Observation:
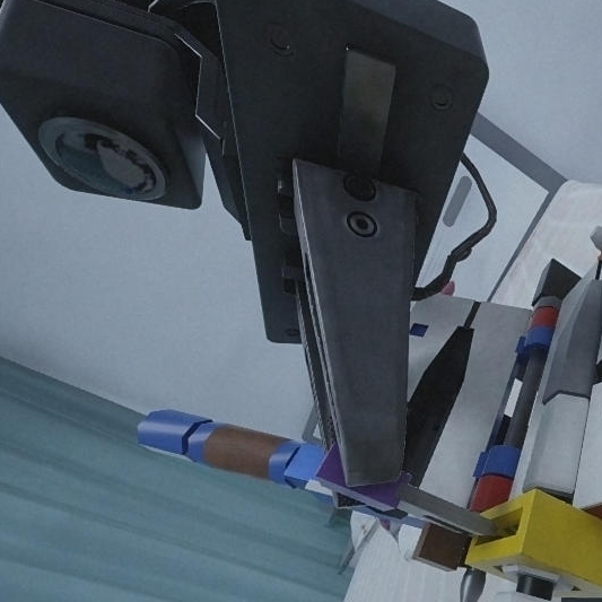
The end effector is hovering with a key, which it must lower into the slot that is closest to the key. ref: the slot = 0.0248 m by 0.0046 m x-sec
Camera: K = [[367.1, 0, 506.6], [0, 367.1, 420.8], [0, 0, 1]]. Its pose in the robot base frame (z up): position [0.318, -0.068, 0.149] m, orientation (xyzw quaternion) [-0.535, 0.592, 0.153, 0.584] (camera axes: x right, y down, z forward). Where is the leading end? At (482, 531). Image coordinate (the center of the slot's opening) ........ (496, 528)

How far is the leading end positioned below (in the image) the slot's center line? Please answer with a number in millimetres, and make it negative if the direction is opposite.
2.1
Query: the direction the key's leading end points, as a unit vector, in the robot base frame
[-0.01, 0.00, -1.00]
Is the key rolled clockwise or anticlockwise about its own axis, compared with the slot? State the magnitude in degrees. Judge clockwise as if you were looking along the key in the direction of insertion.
clockwise, 10°
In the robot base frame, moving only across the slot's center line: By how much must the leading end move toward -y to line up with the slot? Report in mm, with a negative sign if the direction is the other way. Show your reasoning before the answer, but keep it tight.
Move toward the bottom of the picture ≈ -2.1 mm, along [-0.96, 0.28, 0.00]
Move away from the viewer ≈ -6.6 mm, along [0.28, 0.96, 0.00]
y: -2.1 × 0.28 + -6.6 × 0.96 = -6.9 mm
So: 6.9
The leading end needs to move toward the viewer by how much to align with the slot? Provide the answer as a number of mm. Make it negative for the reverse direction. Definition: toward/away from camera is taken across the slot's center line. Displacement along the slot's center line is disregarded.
6.6
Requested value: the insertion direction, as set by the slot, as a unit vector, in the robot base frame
[0.00, 0.00, -1.00]
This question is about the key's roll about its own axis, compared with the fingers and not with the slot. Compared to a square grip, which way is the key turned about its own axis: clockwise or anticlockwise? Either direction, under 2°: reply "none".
clockwise
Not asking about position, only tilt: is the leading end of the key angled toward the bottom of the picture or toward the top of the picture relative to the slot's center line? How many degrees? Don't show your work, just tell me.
0°
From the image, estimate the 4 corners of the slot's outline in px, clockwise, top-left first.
(480, 523), (523, 507), (516, 533), (474, 546)
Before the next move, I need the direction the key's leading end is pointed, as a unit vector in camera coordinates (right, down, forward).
[0.85, 0.45, 0.27]
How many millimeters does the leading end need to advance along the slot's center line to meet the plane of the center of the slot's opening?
0.8 mm
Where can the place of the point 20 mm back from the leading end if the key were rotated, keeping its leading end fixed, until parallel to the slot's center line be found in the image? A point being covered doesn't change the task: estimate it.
(413, 502)
